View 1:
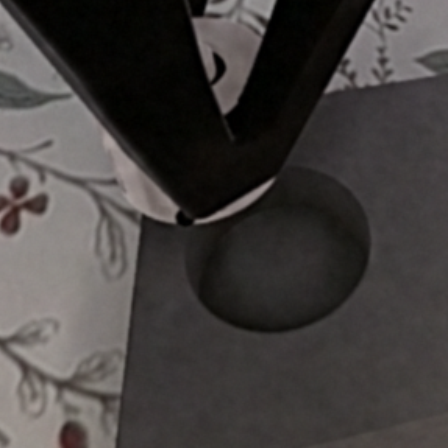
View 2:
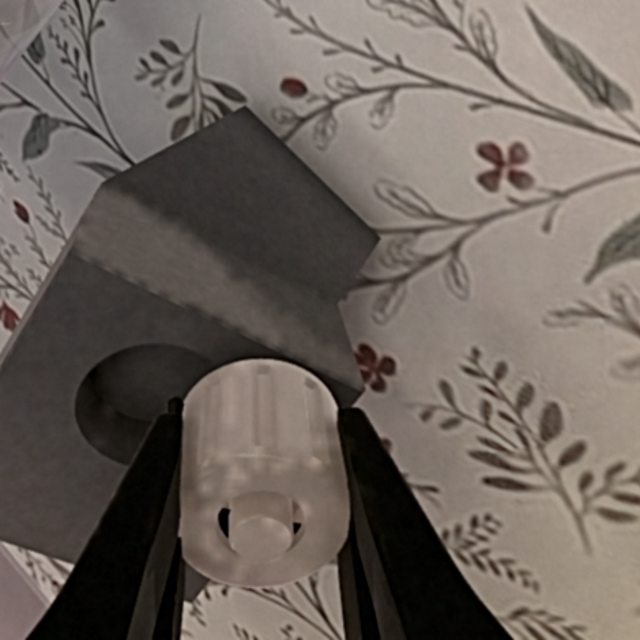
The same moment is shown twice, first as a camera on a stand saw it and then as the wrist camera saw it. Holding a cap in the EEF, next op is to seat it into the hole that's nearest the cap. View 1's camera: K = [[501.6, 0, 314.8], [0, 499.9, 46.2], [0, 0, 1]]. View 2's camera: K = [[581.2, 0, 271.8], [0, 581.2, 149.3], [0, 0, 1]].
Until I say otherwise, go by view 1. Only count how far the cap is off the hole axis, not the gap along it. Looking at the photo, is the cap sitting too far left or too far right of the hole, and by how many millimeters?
Too far left, 8.8 mm
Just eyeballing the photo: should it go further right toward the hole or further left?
It should go further right.
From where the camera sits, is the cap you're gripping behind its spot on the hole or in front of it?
Behind
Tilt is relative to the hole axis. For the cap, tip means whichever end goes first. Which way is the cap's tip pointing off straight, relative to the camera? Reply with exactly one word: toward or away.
away
